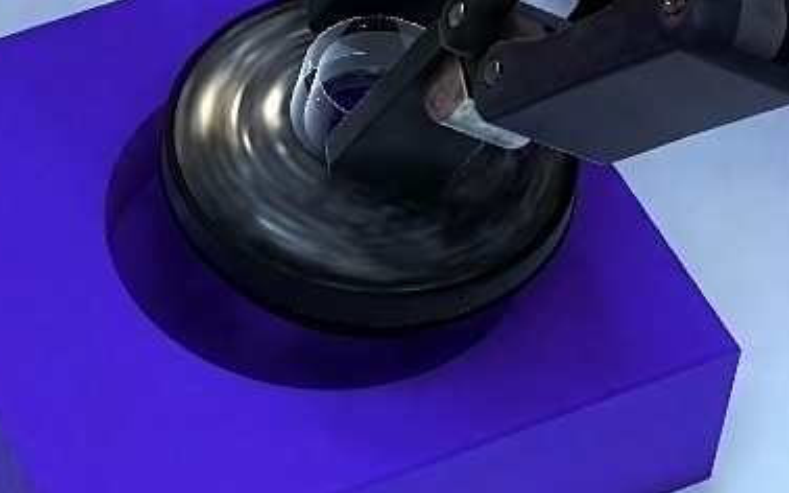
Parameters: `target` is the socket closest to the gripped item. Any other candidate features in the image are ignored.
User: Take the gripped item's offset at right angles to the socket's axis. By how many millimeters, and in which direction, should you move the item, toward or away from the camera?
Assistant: 3.8 mm away from the camera

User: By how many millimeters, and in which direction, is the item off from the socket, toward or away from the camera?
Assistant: 3.8 mm toward the camera

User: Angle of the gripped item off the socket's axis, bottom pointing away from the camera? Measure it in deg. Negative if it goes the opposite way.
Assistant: 0

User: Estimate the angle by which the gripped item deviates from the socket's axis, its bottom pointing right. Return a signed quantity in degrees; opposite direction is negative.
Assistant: -1

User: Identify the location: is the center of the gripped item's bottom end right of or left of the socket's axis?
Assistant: Right

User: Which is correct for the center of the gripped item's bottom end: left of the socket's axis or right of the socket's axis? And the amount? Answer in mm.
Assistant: Right, 7.9 mm
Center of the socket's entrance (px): [320, 217]
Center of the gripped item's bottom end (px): [364, 192]
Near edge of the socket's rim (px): [303, 389]
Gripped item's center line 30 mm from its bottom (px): [379, 83]
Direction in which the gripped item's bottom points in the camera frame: [-0.07, 0.60, 0.80]
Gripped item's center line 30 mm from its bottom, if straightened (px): [376, 84]
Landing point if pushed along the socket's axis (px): [360, 237]
